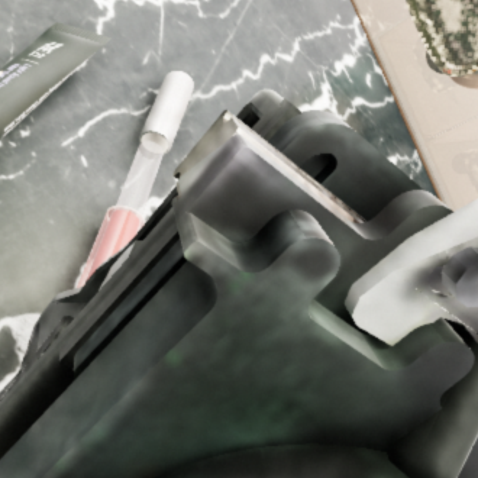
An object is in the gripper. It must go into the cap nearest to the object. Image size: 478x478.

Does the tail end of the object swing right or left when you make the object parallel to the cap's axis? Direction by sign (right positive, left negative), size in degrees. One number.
-1
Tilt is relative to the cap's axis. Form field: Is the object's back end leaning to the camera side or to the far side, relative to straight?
The back end leans 3° to the camera side.
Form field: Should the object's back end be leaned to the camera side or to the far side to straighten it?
The back end should be leaned 3° to the far side.
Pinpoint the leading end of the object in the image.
(151, 150)
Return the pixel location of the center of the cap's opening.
(154, 143)
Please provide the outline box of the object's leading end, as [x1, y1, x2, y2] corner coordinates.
[138, 140, 163, 159]
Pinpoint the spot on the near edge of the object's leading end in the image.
(154, 142)
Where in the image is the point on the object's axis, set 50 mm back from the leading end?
(115, 246)
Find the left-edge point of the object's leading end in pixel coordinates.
(139, 145)
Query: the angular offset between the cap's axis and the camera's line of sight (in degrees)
48°
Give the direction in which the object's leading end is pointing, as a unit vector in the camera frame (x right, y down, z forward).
[0.30, -0.77, 0.57]
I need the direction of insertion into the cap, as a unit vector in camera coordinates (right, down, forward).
[0.33, -0.78, 0.53]
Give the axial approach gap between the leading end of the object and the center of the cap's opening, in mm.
7 mm
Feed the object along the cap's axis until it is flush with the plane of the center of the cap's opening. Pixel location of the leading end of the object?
(155, 139)
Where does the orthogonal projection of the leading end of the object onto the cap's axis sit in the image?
(150, 154)
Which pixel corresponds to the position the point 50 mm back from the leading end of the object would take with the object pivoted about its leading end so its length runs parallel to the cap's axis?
(110, 248)
